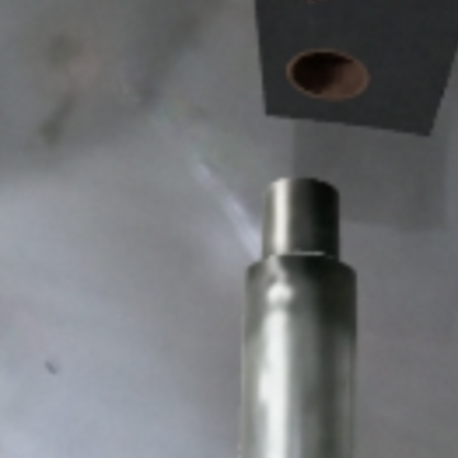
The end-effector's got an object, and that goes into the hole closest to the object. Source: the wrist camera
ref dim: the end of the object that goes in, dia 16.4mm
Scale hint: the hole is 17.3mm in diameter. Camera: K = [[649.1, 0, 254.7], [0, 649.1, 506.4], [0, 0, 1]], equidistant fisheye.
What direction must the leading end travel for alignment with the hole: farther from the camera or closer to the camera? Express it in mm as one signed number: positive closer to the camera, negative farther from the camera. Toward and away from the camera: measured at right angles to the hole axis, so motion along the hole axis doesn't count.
0
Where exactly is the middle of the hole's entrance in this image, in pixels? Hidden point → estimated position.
(327, 75)
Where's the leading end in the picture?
(300, 196)
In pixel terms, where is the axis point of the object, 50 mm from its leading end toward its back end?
(299, 423)
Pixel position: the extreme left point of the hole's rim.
(290, 70)
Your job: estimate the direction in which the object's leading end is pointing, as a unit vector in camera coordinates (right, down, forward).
[0.02, -1.00, 0.03]
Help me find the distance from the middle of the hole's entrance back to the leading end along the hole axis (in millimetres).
35 mm
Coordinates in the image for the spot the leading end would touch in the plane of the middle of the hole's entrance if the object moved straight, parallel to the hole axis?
(318, 74)
